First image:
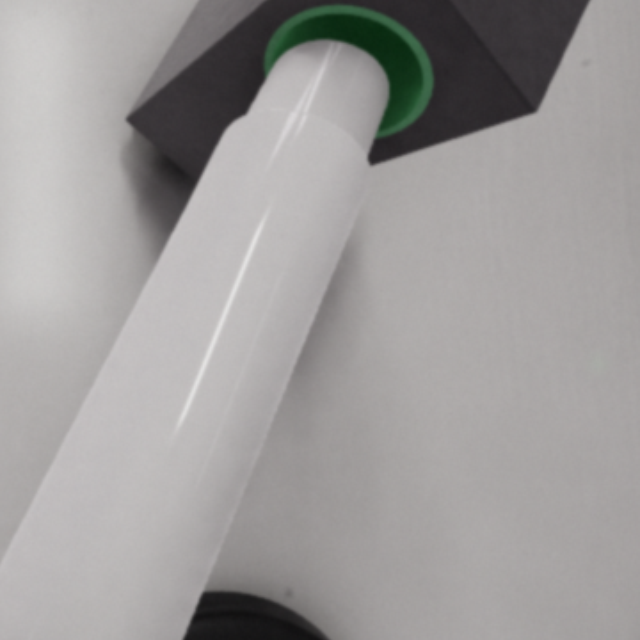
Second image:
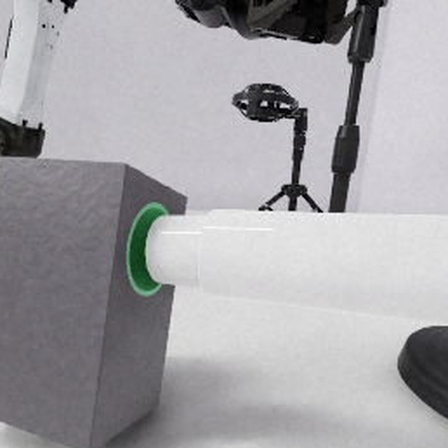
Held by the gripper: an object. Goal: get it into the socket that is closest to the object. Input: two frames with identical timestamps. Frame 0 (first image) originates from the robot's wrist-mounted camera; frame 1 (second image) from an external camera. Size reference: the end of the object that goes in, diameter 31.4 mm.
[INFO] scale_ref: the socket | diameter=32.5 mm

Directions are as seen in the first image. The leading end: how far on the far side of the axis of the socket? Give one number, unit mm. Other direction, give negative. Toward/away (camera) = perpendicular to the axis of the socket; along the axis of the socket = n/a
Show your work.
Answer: The first image: leading end at (328, 86), socket at (342, 80)
The second image: leading end at (160, 249), socket at (152, 250)
Let g be the gap along the axis, d the offset away from the first image's camera, and s the offset to the right in the first image
s ≈ -1.9 mm
In the first image it looks 2.1 mm out along the axis: 0.74 g + 0.67 d + 0.01 s = 2.1
In the second image it looks -0.6 mm across the axis (down is positive): 0.89 d - 0.46 s = -0.6
Solving: g = 4.4 mm, d = -1.7 mm
Answer: -1.7
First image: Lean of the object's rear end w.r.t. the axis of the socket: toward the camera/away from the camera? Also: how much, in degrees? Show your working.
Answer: Leading end at (328, 86)
50 mm back along its center line: (236, 284)
If it were straight, that would be at (221, 280)
The difference has a component of 3.2 px toward the camera
At about 1.91 px/mm, that's 3.2 / 1.91 = 1.7 mm
Its rear end leans asin(1.7 / 50) = 2° that way, so its leading end points away from the camera
Answer: Toward, 2°
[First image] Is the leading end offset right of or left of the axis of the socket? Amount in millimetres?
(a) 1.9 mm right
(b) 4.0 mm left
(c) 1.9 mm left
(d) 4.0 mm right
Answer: c
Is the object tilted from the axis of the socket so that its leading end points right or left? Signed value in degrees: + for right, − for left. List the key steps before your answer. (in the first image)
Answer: Leading end at (328, 86)
50 mm back along its center line: (236, 284)
If it were straight, that would be at (221, 280)
The difference has a component of 15.2 px right
At about 5.08 px/mm, that's 15.2 / 5.08 = 3.0 mm
Its rear end leans asin(3.0 / 50) = 3° that way, so its leading end points left
Answer: -3
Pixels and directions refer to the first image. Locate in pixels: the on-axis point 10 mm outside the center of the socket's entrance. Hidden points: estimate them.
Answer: (322, 116)
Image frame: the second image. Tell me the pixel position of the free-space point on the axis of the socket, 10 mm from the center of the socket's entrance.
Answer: (176, 253)
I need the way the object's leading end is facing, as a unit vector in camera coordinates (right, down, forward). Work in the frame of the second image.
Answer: [-0.95, -0.09, 0.28]
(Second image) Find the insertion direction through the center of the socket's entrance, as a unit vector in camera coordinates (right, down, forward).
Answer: [-0.94, -0.15, 0.32]
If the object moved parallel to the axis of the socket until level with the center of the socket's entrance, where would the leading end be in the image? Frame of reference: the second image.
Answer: (149, 247)
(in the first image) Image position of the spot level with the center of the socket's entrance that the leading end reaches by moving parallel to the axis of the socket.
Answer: (336, 71)
